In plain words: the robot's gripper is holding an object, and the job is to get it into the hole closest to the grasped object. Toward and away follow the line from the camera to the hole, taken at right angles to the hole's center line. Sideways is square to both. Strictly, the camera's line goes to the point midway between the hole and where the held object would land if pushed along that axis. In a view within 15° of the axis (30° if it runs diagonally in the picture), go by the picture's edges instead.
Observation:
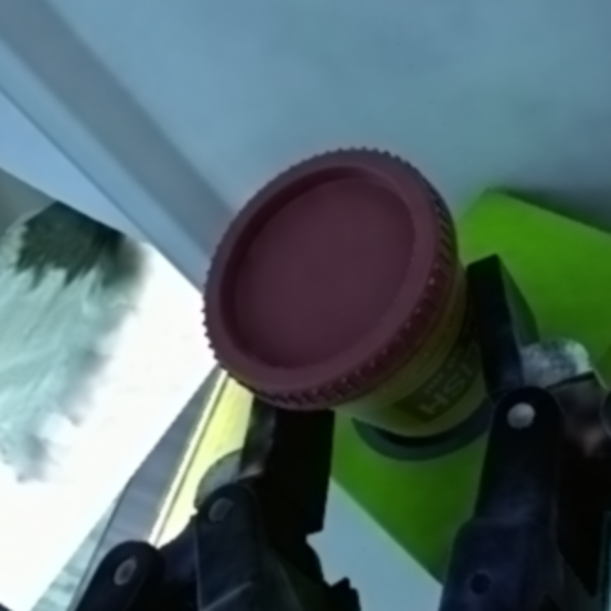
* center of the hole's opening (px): (433, 370)
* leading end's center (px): (426, 359)
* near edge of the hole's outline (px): (476, 423)
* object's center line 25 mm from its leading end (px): (376, 316)
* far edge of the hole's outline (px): (397, 325)
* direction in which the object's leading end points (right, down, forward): [0.44, 0.49, 0.75]
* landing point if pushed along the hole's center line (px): (456, 397)
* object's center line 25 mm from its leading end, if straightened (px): (374, 295)
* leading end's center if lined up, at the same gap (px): (403, 333)

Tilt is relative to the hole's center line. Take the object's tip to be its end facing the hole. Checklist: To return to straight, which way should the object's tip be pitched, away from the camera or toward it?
The tip should be pitched 11° toward the camera.

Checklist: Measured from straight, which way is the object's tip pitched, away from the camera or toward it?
The tip is pitched 11° away from the camera.

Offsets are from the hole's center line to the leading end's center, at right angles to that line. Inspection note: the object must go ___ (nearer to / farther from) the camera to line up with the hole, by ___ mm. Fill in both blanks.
Farther from, 11.4 mm

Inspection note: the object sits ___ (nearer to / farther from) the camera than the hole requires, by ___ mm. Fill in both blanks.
Nearer to, 11.4 mm
